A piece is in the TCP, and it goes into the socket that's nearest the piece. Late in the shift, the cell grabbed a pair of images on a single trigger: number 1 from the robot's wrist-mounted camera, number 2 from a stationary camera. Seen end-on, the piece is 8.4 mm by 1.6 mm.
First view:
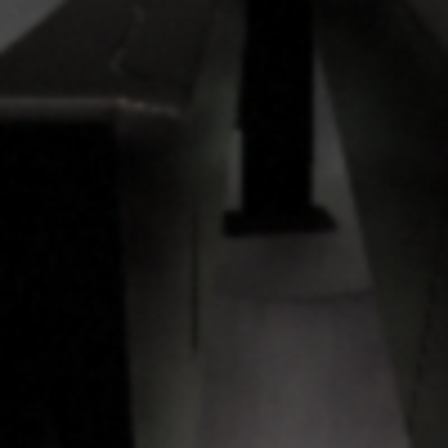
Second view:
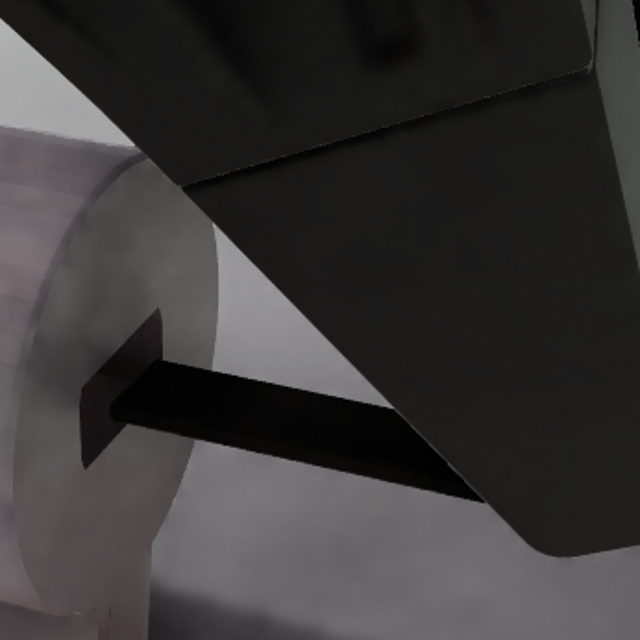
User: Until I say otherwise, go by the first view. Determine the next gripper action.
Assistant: Twist the piece 4.7° counterclockwise, as seen from its back end. Then guide it straight in.
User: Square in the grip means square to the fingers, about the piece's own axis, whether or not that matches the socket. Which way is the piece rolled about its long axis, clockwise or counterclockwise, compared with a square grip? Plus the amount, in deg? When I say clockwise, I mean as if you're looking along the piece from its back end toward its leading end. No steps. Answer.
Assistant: 6.4° counterclockwise
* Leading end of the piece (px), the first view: (276, 214)
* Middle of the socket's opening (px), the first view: (275, 220)
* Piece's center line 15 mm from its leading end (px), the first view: (277, 89)
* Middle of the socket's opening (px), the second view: (122, 387)
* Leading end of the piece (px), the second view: (131, 388)
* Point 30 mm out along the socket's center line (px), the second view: (511, 475)
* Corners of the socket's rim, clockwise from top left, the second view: (161, 303), (163, 384), (81, 474), (78, 390)
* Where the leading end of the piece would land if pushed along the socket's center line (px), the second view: (121, 386)
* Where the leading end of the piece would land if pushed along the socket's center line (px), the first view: (276, 220)
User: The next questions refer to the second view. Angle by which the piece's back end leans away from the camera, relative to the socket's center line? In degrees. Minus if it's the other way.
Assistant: 1.4
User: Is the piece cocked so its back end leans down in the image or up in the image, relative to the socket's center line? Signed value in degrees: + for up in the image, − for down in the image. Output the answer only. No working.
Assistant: 0.5
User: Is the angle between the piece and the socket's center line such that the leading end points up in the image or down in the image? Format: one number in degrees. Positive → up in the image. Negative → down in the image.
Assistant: -0.5
